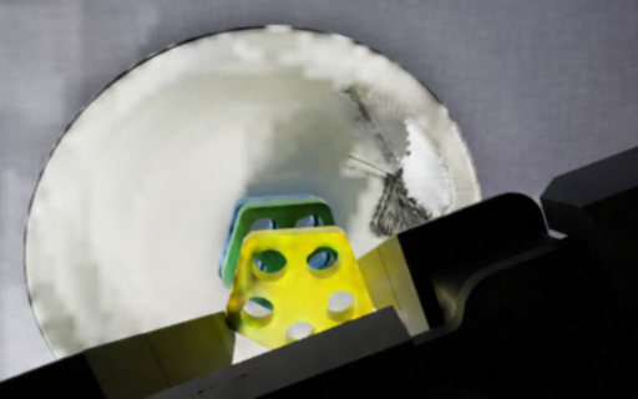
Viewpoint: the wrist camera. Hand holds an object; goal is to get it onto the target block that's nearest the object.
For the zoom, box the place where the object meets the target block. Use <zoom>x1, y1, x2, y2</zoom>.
<zoom>150, 179, 370, 399</zoom>
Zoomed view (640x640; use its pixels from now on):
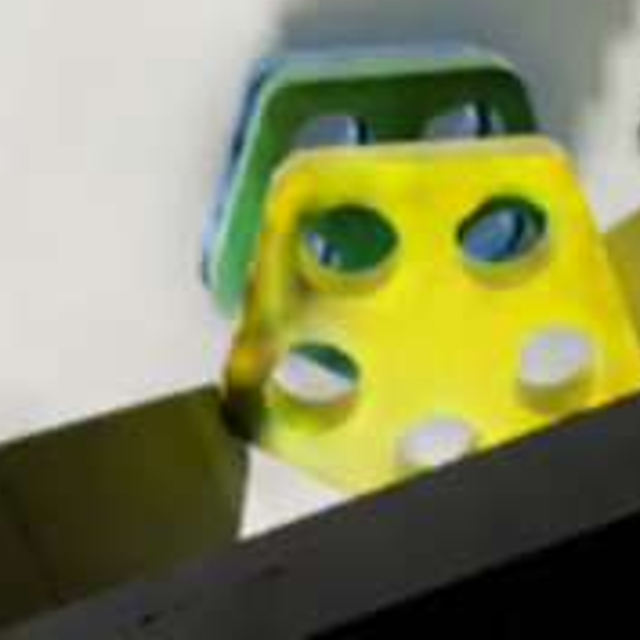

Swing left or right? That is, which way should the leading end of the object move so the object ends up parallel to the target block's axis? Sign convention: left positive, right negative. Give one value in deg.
8

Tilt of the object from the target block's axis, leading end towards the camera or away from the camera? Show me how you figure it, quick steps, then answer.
Leading end at (431, 314)
10 mm back along its center line: (434, 351)
If it were straight, that would be at (448, 354)
The difference has a component of 8.4 px towards the camera
At about 7.03 px/mm, that's 8.4 / 7.03 = 1.2 mm
Its rear end leans asin(1.2 / 10) = 7° that way, so its leading end points away from the camera
=> Away

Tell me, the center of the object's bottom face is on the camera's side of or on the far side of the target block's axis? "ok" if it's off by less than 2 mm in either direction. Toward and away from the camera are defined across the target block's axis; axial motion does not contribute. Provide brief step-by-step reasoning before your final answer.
Leading end at (431, 314), target block at (399, 231)
Gap along the axis ≈ 18.3 mm
Pushed straight on, it lands at (405, 251)
Its miss has a component of 20.6 px away from the camera
Scale that way ≈ 6.24 px/mm
Offset = 20.6 / 6.24 = 3.3 mm
=> Far side

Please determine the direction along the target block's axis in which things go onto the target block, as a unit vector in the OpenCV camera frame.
[-0.25, -0.30, 0.92]

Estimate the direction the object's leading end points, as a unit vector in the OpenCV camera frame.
[-0.09, -0.24, 0.97]

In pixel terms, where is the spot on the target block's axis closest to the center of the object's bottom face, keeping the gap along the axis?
(425, 292)

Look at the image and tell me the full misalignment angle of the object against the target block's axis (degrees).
10
